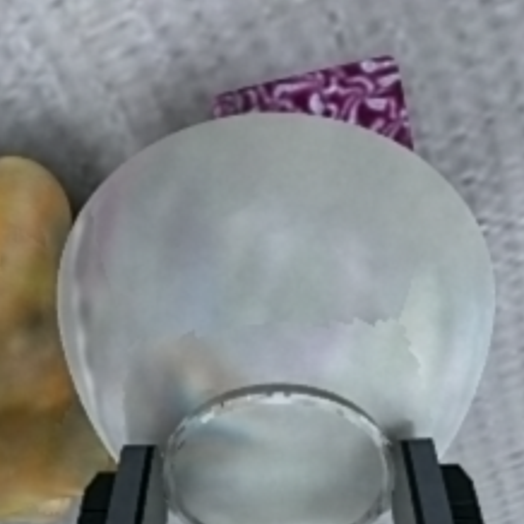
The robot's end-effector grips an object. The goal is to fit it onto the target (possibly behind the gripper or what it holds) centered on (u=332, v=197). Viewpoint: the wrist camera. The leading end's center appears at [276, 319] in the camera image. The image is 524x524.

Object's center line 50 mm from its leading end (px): [277, 450]
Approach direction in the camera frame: [0.01, -0.58, 0.81]
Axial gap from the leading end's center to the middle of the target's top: 63 mm
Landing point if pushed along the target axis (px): [274, 208]
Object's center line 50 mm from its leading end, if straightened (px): [277, 454]

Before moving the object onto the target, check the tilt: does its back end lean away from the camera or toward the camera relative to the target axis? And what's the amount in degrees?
Toward, 2°

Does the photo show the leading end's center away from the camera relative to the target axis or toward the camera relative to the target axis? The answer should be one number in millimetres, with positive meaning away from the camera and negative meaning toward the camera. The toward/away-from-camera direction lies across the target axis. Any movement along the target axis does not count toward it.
+2
